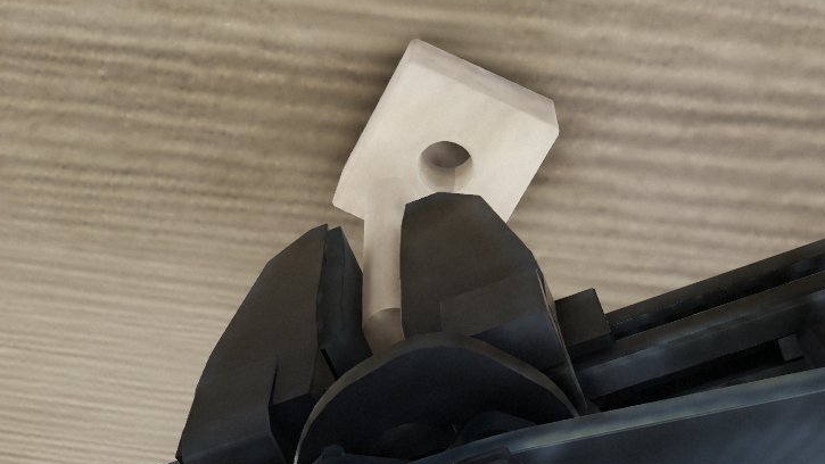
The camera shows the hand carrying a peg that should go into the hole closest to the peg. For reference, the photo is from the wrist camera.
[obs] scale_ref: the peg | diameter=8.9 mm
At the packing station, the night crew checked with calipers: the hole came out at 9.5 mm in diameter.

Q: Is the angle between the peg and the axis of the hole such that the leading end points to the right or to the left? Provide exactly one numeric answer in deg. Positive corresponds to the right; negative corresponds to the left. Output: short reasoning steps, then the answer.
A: Leading end at (391, 200)
30 mm back along its center line: (393, 281)
If it were straight, that would be at (376, 277)
The difference has a component of 18.1 px to the right
At about 7.03 px/mm, that's 18.1 / 7.03 = 2.6 mm
Its back end leans asin(2.6 / 30) = 5° that way, so its leading end points to the left
Answer: -5
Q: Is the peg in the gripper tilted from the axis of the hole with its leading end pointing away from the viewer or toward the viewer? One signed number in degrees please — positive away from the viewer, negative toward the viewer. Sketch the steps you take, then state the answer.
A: If it were straight, the peg would be seen about 22° from end-on
It's seen about 23° from end-on
Its back end leans 23 - 22 = 1° away from the viewer, so its leading end points toward the viewer
Answer: -1
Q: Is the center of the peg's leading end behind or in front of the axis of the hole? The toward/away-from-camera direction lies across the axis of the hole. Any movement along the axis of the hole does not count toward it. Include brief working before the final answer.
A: Leading end at (391, 200), hole at (445, 168)
Gap along the axis ≈ 8.8 mm
Pushed straight in, it lands at (395, 181)
Its miss has a component of 20.1 px away from the viewer
Scale that way ≈ 5.39 px/mm
Offset = 20.1 / 5.39 = 3.7 mm
Answer: behind
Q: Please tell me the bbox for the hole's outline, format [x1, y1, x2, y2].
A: [417, 142, 473, 195]
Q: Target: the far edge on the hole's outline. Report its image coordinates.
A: (441, 195)
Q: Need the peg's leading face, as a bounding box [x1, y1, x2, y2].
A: [365, 175, 418, 224]
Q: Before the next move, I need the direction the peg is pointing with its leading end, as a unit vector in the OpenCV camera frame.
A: [0.07, -0.36, 0.93]
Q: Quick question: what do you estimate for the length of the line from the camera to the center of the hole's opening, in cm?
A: 19.7 cm
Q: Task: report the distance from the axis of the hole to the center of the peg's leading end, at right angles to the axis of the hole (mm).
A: 9.0 mm
